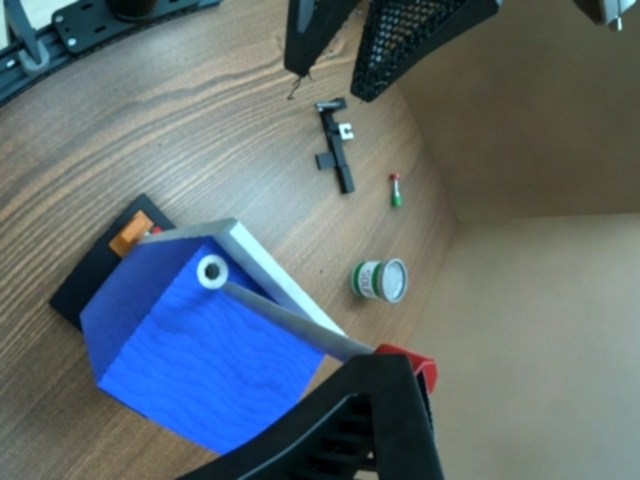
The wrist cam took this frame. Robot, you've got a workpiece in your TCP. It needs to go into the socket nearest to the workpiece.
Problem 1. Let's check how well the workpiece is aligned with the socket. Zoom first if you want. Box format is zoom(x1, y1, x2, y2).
zoom(170, 240, 270, 340)
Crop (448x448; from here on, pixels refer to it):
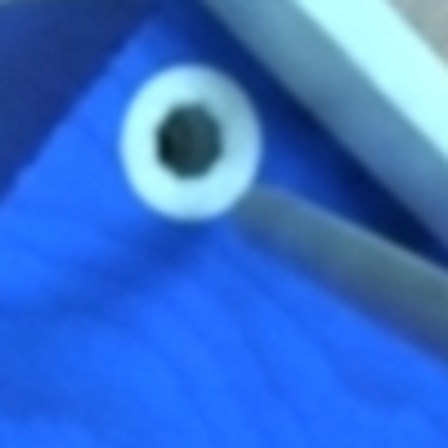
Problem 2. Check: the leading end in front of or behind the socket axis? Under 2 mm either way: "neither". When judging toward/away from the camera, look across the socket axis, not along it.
Behind
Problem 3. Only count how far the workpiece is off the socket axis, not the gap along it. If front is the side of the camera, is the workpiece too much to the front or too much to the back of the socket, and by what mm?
Too much to the back, 5.4 mm.
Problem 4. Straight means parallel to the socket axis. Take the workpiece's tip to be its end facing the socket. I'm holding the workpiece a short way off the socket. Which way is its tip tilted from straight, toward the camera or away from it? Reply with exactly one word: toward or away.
away
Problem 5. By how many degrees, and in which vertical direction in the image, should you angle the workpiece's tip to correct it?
8° down
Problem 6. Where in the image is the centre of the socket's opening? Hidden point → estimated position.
(192, 142)
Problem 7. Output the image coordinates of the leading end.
(243, 206)
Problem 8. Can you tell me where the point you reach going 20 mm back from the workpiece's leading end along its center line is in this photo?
(313, 246)
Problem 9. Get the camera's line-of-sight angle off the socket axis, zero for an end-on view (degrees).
25 degrees
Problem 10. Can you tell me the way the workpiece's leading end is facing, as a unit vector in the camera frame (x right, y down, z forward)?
[-0.62, -0.09, 0.78]
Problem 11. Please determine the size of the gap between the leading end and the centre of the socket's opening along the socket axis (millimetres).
4.9 mm
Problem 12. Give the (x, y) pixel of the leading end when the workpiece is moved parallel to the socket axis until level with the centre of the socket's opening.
(225, 203)
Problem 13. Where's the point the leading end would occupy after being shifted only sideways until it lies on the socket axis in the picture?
(210, 144)
